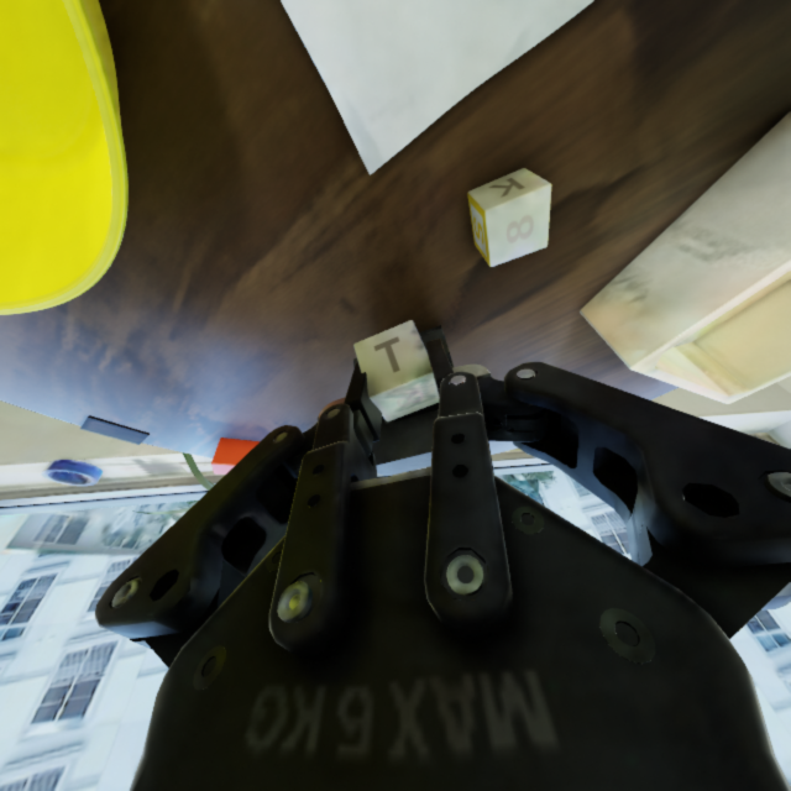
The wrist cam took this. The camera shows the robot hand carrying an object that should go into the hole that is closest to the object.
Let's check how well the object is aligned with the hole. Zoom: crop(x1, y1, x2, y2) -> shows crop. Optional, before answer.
crop(340, 310, 480, 450)
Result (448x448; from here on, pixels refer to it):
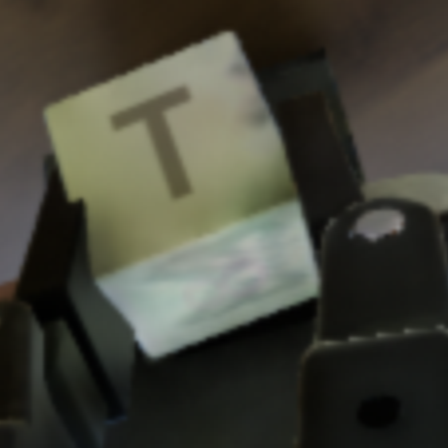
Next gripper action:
Tilt the object's rear end 5° left, pivoting on its leading end. Twist it 8° clockwise, as seen from its rear end. Move the object 3 mm toward the top of the picture. Then slide it straight in.
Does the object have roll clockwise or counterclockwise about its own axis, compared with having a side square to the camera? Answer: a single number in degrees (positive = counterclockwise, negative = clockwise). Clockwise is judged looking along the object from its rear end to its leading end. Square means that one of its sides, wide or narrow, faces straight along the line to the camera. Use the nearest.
-4
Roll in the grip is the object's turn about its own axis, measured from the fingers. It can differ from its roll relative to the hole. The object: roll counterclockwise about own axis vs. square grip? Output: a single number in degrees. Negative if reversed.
+9
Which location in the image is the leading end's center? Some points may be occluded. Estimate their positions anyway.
[210, 248]
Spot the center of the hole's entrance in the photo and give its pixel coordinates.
[225, 244]
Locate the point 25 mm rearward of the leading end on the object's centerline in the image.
[172, 167]
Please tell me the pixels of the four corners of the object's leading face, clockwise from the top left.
[104, 209], [264, 144], [329, 293], [150, 362]
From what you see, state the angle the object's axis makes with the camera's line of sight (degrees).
30°
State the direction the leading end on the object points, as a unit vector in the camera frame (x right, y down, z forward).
[0.25, 0.43, 0.87]
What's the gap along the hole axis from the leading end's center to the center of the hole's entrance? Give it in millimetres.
6 mm
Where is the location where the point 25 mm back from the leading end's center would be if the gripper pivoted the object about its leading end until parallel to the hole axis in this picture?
[157, 175]
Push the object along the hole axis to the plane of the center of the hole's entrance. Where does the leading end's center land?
[220, 263]
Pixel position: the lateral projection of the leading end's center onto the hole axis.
[215, 229]
